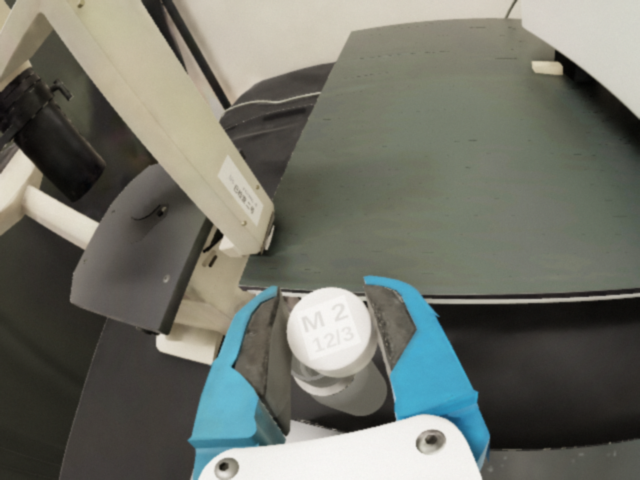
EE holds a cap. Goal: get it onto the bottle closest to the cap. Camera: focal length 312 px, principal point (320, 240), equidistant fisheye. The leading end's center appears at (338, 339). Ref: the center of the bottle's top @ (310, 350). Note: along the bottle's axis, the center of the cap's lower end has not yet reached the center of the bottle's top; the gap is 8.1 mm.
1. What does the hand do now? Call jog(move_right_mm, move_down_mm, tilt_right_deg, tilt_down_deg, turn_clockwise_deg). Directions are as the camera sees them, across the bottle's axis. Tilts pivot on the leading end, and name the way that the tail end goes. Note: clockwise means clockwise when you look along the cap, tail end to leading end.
jog(-18.6, 2.5, -3, -7, 0)
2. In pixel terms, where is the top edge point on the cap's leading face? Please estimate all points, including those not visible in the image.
(336, 302)
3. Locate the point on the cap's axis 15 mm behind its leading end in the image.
(332, 333)
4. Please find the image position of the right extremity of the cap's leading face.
(377, 334)
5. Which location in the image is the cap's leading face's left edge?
(301, 342)
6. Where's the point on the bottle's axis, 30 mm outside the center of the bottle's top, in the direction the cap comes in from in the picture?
(289, 333)
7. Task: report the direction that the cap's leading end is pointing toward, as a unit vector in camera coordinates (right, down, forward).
[0.24, 0.48, 0.84]
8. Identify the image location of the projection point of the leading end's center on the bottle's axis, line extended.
(305, 346)
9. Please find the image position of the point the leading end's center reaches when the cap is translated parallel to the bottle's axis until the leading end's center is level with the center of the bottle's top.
(342, 343)
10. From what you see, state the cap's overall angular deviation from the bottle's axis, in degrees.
8
